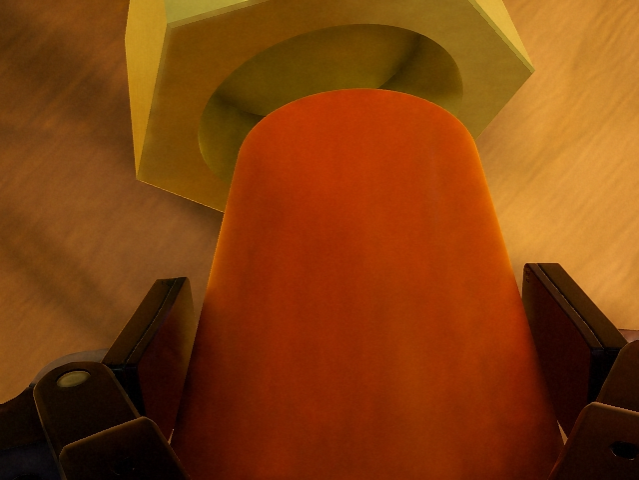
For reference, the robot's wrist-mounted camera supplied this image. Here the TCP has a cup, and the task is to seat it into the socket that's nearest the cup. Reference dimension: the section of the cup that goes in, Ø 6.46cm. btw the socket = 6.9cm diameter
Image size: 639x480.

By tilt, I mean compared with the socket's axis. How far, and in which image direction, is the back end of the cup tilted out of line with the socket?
11.9° to the left
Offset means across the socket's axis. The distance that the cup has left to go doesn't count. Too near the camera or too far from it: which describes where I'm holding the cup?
Too near the camera.
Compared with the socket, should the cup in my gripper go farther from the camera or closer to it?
It should go farther from the camera.
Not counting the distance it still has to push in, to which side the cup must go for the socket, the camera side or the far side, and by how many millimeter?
To the far side, 4.4 mm.
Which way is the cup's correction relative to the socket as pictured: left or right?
Left
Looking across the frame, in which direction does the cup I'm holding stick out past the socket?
To the right.
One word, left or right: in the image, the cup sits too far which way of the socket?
right
